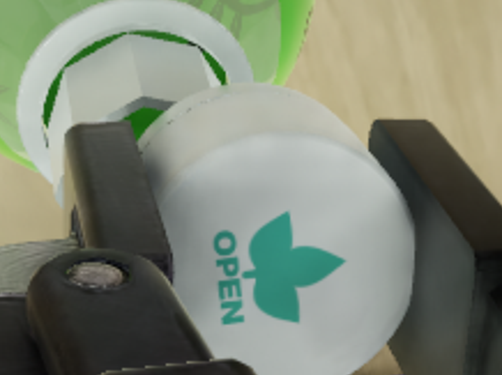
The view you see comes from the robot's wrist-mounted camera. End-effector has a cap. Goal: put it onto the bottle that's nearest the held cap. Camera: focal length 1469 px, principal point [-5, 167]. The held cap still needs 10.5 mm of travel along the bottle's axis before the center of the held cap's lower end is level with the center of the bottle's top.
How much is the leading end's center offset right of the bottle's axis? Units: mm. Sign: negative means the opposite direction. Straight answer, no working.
9.6

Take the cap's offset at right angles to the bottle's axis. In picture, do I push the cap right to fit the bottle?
No

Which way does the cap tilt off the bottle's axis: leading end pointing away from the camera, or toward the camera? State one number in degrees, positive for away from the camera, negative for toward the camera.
14

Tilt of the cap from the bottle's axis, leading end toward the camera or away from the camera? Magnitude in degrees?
Away, 14 degrees
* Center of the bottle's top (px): [153, 182]
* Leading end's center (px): [243, 205]
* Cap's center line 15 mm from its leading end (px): [267, 250]
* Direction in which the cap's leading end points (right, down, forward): [-0.01, -0.30, 0.96]
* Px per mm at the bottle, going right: 8.1
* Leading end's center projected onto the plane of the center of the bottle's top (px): [228, 159]
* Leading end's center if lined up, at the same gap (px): [163, 230]
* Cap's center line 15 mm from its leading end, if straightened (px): [267, 280]
